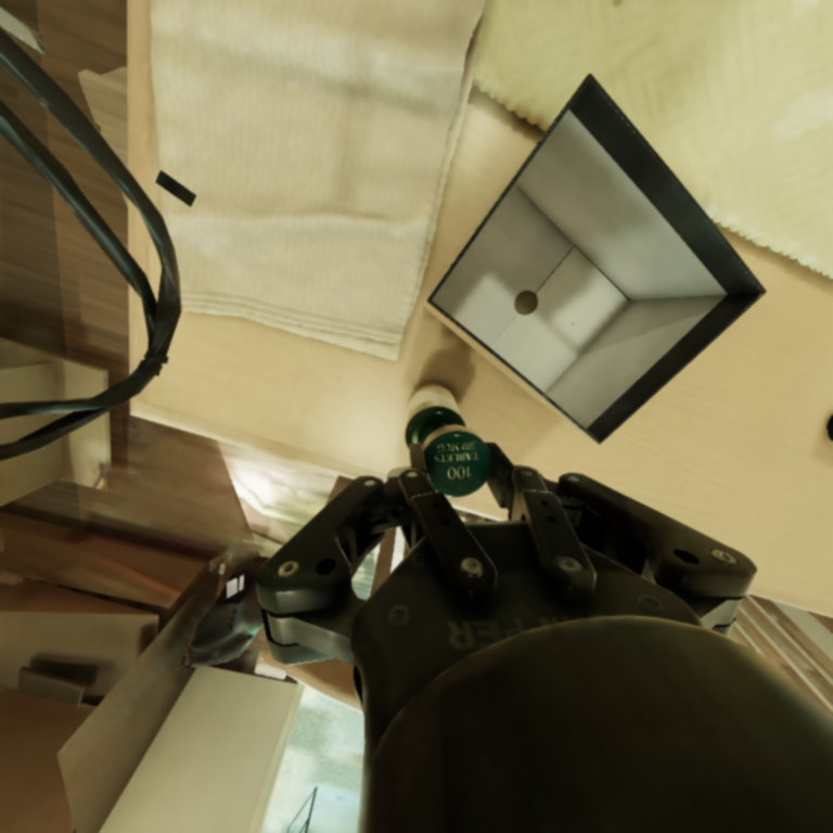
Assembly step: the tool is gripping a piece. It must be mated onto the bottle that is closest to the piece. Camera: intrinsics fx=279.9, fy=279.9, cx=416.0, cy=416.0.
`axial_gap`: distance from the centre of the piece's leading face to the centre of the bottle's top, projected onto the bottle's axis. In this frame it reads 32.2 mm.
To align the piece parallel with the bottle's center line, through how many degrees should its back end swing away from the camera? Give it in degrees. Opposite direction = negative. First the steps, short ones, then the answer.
If it were straight, the piece would be seen about 29° from end-on
It's seen about 24° from end-on
Its back end leans 29 - 24 = 5° toward the camera, so its leading end points away from the camera
Answer: 5
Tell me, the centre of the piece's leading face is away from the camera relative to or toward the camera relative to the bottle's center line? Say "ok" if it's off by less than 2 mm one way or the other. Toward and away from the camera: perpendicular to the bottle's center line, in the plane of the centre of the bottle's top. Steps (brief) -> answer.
Leading end at [452, 455], bottle at [438, 450]
Gap along the axis ≈ 32.2 mm
Pushed straight on, it lands at [447, 434]
Its miss has a component of 14.2 px toward the camera
Scale that way ≈ 1.26 px/mm
Offset = 14.2 / 1.26 = 11.3 mm
Answer: toward
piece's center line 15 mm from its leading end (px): [456, 466]
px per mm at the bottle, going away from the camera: 1.2
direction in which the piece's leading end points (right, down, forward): [-0.02, -0.25, 0.97]
